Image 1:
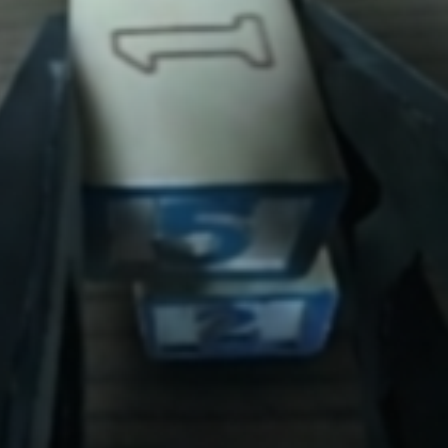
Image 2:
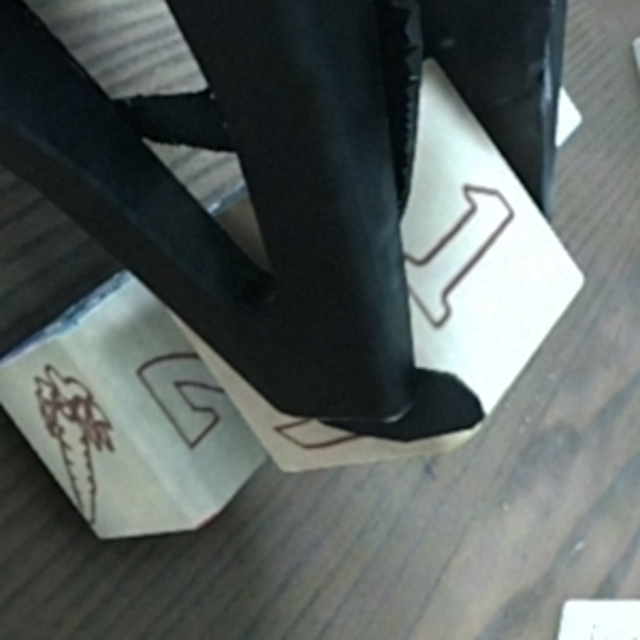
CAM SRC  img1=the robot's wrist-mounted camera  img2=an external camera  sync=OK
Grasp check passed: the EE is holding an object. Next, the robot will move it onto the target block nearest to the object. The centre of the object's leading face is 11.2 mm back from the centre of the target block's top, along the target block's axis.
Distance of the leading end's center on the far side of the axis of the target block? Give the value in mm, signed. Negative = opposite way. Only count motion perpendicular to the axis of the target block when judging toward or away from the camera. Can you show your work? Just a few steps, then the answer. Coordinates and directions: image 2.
Image 2: leading end at x=278, y=302, target block at x=208, y=360
Image 1: leading end at x=179, y=166, target block at x=217, y=184
Let g be the gap along the axis, d the offset away from image 2's camera, and s the offset downward in image 2
s ≈ -3.6 mm
In image 2 it looks 11.0 mm out along the axis: 0.6 g + 0.8 d + 0.02 s = 11.0
In image 1 it looks -5.8 mm across the axis (right is positive): -1.0 d + 0.09 s = -5.8
Solving: g = 11.2 mm, d = 5.5 mm
Answer: +5.5

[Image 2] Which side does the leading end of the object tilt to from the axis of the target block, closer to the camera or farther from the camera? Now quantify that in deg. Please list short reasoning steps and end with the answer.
If it were straight, the object would be seen about 43° from end-on
It's seen about 38° from end-on
Its tail end leans 43 - 38 = 5° closer to the camera, so its leading end points farther from the camera
Answer: farther, 5°

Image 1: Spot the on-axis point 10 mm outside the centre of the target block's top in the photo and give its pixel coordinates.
x=218, y=155

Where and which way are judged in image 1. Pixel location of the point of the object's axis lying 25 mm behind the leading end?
x=188, y=77

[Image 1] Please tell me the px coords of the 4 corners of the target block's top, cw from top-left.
x=124, y=102, x=280, y=91, x=337, y=292, x=139, y=300

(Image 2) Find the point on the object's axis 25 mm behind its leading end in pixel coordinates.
x=416, y=243

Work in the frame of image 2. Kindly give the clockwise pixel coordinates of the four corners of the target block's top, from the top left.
x=65, y=325, x=207, y=218, x=327, y=390, x=209, y=526

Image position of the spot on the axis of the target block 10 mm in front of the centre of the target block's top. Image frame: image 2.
x=253, y=343

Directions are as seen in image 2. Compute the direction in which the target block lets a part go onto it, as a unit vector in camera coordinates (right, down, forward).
[-0.56, 0.33, 0.76]

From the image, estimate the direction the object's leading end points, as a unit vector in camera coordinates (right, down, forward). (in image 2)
[-0.51, 0.31, 0.81]

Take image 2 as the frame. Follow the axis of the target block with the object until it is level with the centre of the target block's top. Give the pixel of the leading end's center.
x=228, y=324

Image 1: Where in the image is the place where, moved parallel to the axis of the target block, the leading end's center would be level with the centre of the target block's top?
x=181, y=199

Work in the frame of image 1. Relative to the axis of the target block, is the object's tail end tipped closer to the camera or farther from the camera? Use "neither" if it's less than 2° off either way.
neither

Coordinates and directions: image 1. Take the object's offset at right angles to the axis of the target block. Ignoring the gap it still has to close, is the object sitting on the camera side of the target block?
Yes

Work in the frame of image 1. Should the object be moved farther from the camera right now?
Yes
